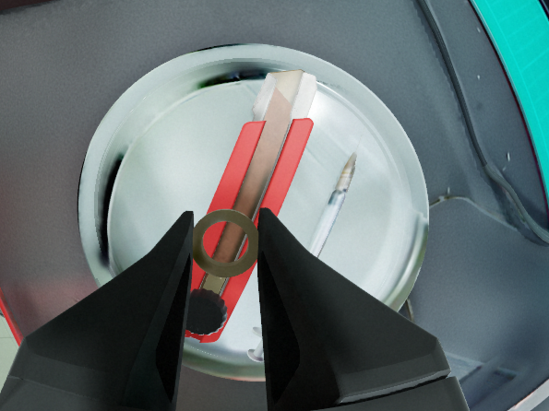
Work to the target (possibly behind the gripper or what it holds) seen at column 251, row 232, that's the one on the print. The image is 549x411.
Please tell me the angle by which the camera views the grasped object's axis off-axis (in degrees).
9°
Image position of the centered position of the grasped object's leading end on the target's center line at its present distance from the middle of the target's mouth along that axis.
(249, 243)
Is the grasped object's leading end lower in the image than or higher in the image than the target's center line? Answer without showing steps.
higher
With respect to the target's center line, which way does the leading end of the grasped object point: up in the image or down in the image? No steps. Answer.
down
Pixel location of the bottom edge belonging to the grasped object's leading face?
(225, 272)
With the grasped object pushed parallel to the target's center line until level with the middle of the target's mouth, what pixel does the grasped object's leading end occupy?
(229, 230)
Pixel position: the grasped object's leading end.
(225, 241)
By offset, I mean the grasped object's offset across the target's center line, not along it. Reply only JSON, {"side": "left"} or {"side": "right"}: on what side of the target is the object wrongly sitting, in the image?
{"side": "left"}
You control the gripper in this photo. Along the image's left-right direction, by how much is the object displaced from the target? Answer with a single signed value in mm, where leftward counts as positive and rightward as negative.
+8.6 mm
